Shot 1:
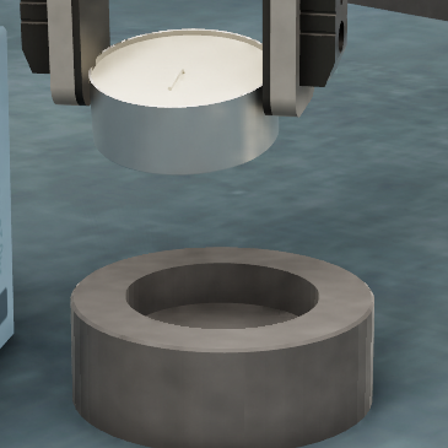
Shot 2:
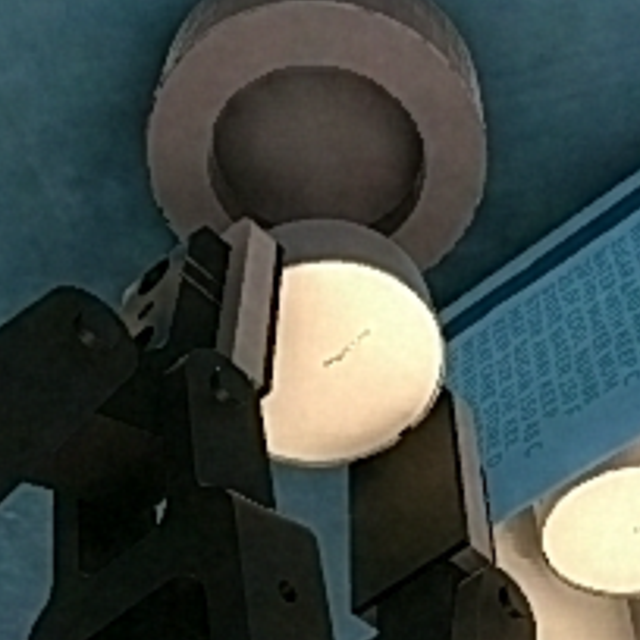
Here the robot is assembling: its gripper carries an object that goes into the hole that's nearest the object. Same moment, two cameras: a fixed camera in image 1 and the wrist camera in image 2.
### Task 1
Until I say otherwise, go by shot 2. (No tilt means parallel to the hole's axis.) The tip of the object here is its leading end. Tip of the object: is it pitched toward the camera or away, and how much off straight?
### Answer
Away, 8°

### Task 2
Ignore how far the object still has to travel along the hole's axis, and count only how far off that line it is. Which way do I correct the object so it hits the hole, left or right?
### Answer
left

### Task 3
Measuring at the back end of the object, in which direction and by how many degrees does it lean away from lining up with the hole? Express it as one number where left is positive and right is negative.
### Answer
-7°

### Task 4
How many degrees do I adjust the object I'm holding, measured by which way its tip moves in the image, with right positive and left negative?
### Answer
7°

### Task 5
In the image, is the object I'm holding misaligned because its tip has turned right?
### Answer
No

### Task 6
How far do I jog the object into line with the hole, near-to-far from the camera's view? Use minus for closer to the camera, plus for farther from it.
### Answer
-11.3 mm

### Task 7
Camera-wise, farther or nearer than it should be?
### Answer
Farther

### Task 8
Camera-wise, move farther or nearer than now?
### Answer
Nearer
